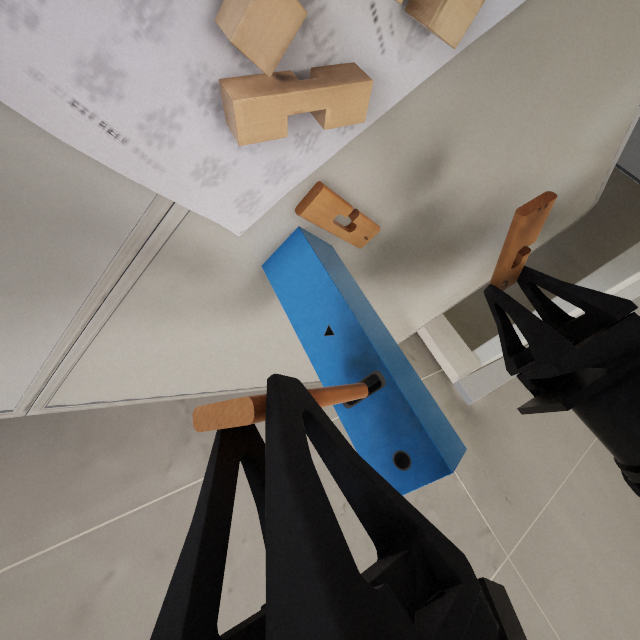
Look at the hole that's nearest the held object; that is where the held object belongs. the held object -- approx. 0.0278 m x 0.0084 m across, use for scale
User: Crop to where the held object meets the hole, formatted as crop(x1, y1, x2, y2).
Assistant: crop(190, 290, 420, 520)
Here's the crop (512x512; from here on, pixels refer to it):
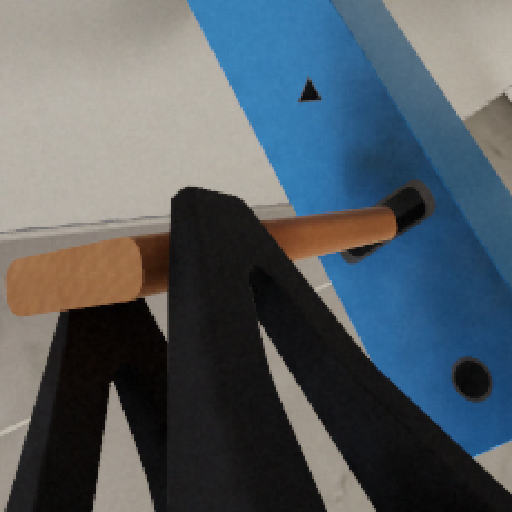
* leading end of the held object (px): (346,229)
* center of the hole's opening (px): (382,222)
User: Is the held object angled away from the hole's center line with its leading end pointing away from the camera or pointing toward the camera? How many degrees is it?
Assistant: away, 4°
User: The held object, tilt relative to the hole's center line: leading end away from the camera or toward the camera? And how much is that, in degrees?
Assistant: away, 4°
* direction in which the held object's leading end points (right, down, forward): [0.50, 0.13, 0.85]
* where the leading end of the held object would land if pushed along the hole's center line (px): (383,222)
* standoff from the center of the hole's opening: 21.7 mm
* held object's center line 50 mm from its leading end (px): (237,248)
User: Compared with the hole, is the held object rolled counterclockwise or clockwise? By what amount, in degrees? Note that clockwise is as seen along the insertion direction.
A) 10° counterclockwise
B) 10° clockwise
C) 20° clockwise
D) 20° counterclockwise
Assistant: C
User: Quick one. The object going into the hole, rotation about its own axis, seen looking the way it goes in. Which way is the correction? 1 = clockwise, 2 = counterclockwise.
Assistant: 2
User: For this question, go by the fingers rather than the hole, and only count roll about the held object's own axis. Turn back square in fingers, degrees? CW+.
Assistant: -19°
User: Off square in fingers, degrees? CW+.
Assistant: +19°
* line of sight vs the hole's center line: 26°
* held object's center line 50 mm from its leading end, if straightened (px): (225,254)
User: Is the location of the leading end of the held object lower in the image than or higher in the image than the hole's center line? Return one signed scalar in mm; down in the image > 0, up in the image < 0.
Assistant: -0.2
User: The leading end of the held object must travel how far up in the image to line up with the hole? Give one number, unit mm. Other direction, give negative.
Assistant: -0.2
